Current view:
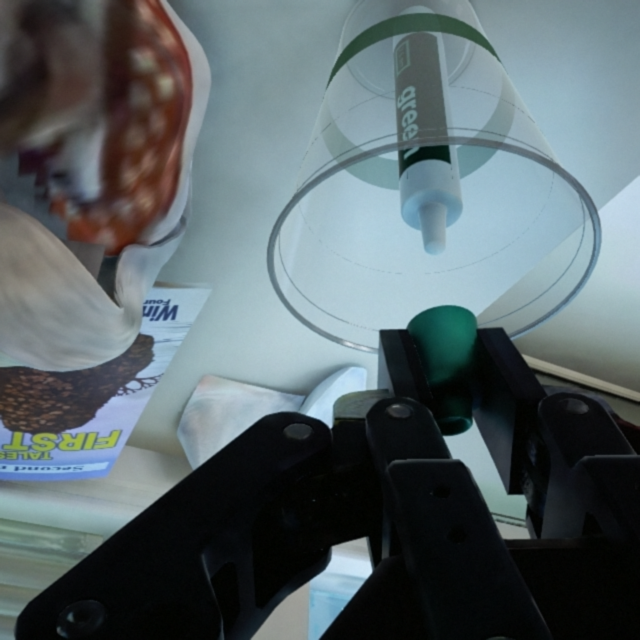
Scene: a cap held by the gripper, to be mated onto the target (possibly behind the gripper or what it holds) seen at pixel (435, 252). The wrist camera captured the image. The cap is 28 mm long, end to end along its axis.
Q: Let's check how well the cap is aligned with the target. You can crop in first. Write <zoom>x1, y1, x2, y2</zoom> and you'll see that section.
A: <zoom>270, 170, 560, 460</zoom>
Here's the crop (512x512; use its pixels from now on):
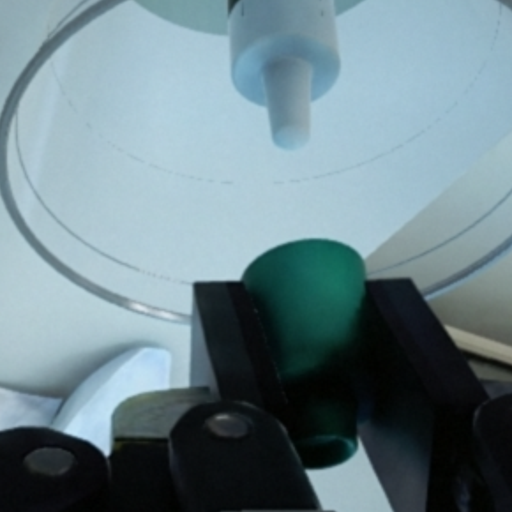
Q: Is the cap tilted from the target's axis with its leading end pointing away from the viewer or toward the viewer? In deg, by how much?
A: Toward, 1 deg
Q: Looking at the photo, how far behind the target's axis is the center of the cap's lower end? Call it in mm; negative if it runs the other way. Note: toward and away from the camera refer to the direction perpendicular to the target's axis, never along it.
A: -7
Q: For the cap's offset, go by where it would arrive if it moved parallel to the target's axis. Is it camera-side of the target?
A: Yes.
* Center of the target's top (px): (292, 144)
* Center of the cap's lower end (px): (300, 273)
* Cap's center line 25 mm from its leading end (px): (316, 435)
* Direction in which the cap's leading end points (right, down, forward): [0.02, -0.81, 0.58]
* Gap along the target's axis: 30 mm
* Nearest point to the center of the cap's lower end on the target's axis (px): (307, 301)
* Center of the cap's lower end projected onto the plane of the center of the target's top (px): (285, 114)
